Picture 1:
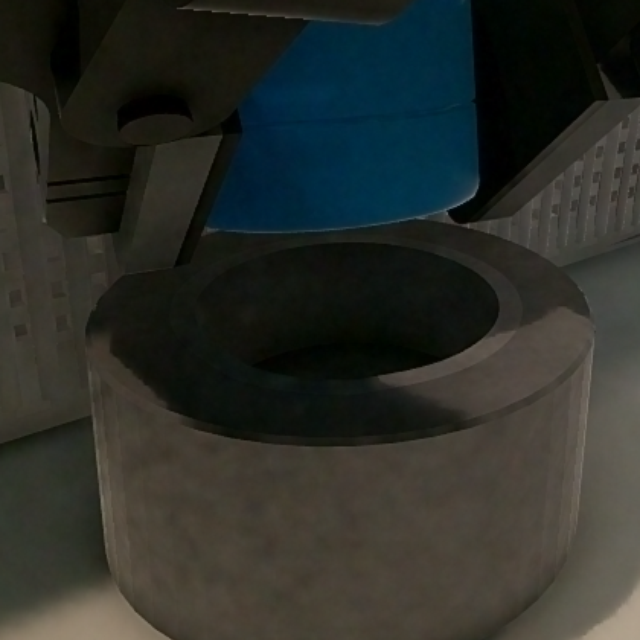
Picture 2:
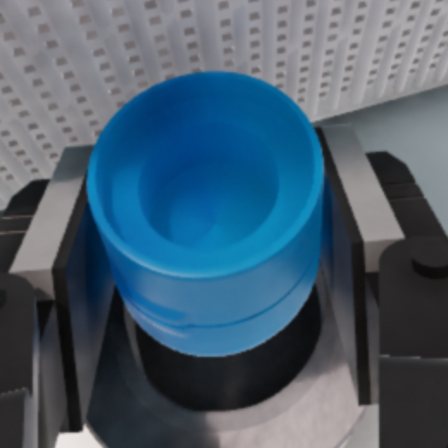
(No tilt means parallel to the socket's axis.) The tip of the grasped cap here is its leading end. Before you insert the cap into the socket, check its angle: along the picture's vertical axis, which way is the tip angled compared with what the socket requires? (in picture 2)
Down
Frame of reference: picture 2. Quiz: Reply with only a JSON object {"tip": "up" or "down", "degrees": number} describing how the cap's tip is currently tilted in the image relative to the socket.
{"tip": "down", "degrees": 12}
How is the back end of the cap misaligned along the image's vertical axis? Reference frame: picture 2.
Tilted up
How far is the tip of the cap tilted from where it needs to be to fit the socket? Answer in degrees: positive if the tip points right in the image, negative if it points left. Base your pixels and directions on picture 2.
+2°
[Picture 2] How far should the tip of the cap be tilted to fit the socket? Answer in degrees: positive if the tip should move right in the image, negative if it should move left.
-2°
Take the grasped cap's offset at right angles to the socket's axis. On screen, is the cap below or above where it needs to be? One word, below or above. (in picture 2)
above
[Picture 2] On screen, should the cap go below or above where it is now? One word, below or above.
below
